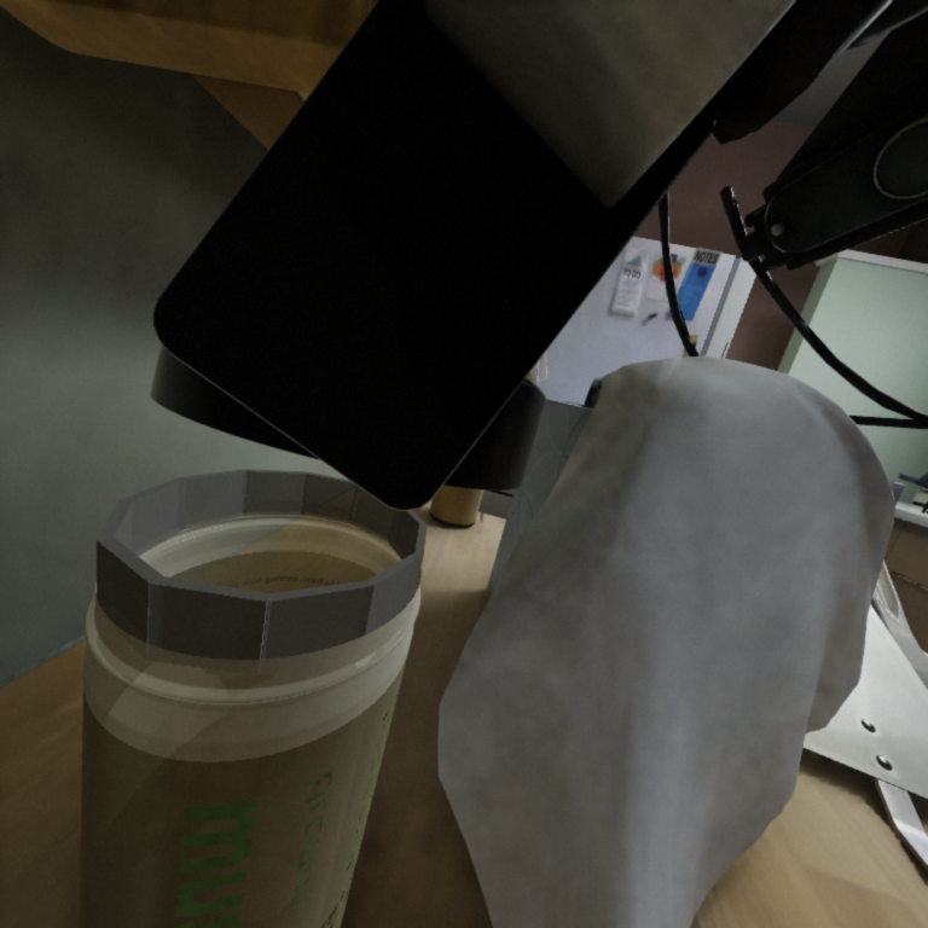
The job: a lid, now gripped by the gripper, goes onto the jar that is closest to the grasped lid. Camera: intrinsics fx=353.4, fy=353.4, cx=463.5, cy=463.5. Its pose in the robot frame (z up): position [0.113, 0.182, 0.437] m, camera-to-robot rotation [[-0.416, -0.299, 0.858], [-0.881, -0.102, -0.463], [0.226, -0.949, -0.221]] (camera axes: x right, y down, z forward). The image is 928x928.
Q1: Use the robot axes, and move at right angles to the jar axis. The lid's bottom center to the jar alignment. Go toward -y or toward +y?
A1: +y

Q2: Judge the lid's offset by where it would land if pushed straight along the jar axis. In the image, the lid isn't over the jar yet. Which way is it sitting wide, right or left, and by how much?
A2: Right, 8.6 mm

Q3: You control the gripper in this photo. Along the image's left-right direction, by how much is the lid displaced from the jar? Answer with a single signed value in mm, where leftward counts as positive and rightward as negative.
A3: -8.6 mm

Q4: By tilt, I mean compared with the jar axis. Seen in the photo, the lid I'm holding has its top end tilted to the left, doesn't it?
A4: No

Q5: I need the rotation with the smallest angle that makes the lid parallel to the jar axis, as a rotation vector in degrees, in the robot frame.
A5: [-5, -5, 0]

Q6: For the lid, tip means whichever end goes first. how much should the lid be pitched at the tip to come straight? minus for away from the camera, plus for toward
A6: -5°

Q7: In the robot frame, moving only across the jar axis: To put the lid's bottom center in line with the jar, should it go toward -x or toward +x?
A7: +x

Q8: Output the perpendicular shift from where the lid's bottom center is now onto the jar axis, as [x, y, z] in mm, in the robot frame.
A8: [3.7, 8.2, 0.0]
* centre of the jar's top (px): (294, 513)
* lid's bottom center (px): (364, 438)
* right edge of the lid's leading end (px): (505, 472)
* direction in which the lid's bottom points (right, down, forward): [-0.27, 0.96, 0.11]
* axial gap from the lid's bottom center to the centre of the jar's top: 14.8 mm
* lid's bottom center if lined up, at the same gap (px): (305, 425)
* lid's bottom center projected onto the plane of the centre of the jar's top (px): (349, 525)
